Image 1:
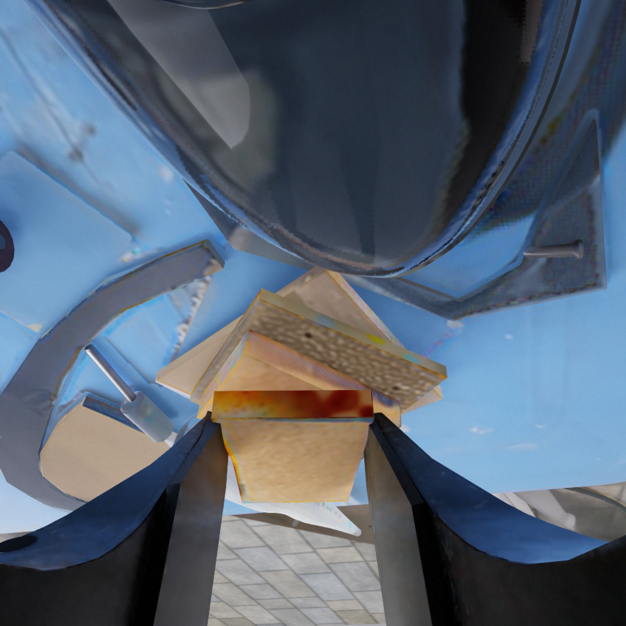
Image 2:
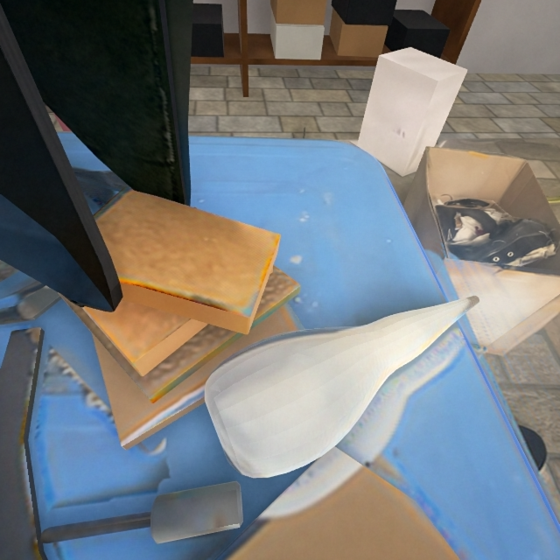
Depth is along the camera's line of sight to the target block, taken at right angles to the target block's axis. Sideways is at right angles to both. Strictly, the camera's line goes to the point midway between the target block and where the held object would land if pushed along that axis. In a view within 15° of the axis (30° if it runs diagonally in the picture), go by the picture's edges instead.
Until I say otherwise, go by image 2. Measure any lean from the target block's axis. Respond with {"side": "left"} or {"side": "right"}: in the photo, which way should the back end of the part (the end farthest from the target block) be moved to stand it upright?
{"side": "left"}

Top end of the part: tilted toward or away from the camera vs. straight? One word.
away

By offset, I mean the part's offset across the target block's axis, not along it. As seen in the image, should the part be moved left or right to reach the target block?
Left

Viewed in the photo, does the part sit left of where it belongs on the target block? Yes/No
No

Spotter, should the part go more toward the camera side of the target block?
No

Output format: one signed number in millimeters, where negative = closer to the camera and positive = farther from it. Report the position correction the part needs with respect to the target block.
3
